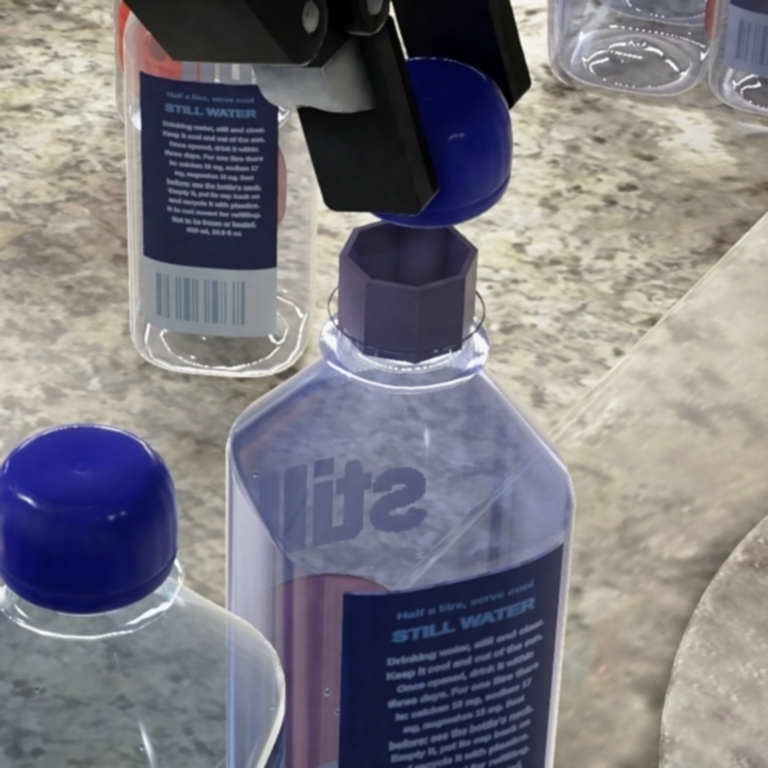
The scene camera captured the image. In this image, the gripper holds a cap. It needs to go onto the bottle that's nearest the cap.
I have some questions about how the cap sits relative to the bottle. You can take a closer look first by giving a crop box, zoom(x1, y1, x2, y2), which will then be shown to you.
zoom(290, 40, 620, 370)
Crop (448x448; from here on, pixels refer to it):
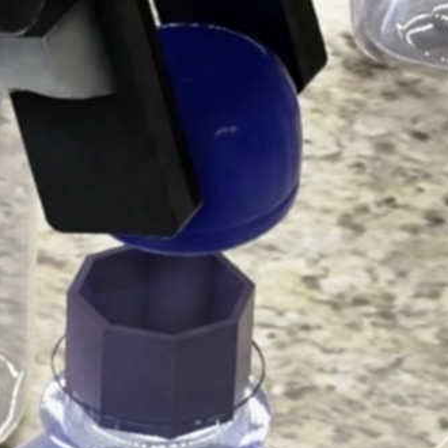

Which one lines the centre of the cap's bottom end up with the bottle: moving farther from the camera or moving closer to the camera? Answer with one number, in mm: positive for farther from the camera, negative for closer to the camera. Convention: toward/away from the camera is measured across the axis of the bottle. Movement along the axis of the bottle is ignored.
-7

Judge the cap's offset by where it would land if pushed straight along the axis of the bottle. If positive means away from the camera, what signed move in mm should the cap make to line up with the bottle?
-7 mm

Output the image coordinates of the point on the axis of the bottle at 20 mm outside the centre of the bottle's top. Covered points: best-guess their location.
(166, 165)

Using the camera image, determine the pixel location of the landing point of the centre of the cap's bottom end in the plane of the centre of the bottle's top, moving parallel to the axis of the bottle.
(184, 263)

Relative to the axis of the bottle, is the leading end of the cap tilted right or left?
Right

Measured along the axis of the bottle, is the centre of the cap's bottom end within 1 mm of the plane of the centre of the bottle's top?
No

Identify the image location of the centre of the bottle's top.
(161, 288)

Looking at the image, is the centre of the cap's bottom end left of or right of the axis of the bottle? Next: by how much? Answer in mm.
3 mm right

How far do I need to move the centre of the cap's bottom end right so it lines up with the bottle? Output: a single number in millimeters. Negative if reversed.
-3

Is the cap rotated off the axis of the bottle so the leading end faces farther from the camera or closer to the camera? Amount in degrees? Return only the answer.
5 degrees farther

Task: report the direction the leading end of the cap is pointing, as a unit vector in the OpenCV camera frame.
[0.02, 0.76, 0.65]

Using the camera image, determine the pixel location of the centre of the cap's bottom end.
(187, 192)

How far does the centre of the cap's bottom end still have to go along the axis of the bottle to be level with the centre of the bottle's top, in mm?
12 mm

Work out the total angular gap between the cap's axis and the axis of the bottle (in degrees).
6

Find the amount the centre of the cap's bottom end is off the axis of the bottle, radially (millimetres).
7
